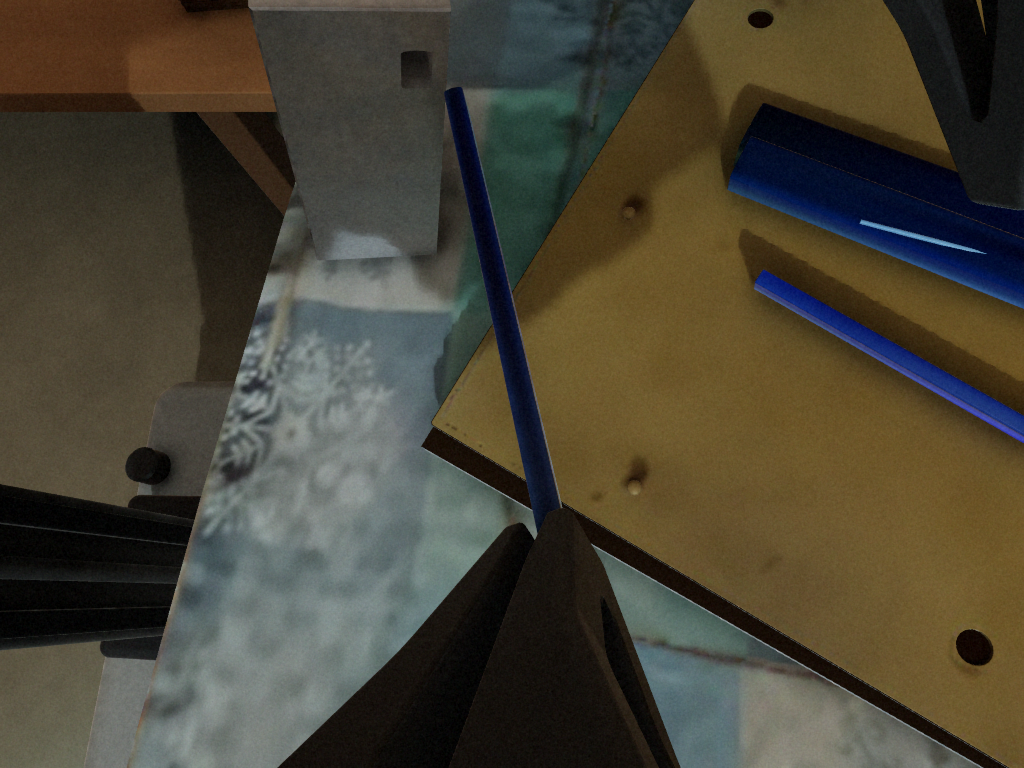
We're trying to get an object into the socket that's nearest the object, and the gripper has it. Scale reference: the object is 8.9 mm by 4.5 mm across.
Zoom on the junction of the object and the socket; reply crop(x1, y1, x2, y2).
crop(340, 20, 590, 270)
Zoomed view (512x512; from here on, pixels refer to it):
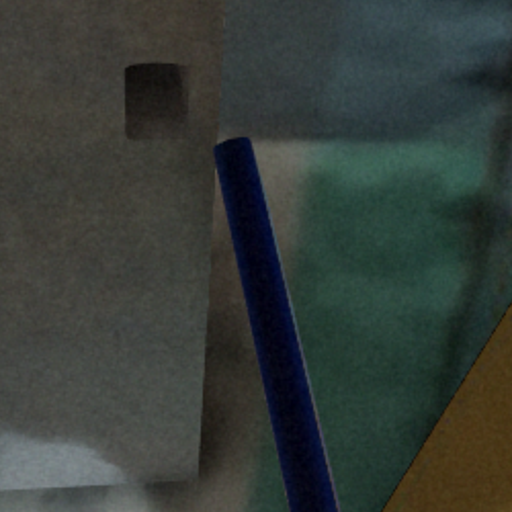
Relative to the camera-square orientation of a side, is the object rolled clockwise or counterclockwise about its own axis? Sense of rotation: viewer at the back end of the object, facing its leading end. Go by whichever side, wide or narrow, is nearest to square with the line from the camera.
counterclockwise
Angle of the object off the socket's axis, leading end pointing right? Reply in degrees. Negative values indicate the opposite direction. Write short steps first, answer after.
Leading end at (239, 169)
30 mm back along its center line: (282, 361)
If it were straight, that would be at (269, 396)
The difference has a component of 15.3 px right
At about 9.4 px/mm, that's 15.3 / 9.4 = 1.6 mm
Its back end leans asin(1.6 / 30) = 3° that way, so its leading end points left
So: -3
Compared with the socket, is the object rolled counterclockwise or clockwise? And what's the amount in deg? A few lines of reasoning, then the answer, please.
Across its leading end, its midline runs from (220, 175) to (258, 164)
Matched to the socket, that would run from (219, 170) to (258, 168)
So it's rolled about 16° counterclockwise
So: counterclockwise, 16°
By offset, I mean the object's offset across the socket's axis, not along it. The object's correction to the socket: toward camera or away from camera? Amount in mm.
Toward camera, 4.9 mm.
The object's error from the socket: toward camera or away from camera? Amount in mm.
Away from camera, 4.9 mm.
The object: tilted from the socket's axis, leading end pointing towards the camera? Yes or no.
no
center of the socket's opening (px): (156, 102)
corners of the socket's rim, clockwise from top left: (123, 62), (190, 62), (187, 139), (125, 140)
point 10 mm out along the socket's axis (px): (165, 175)
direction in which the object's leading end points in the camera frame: [-0.19, -0.86, 0.47]
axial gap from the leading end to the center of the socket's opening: 6.1 mm
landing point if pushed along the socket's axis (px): (233, 127)
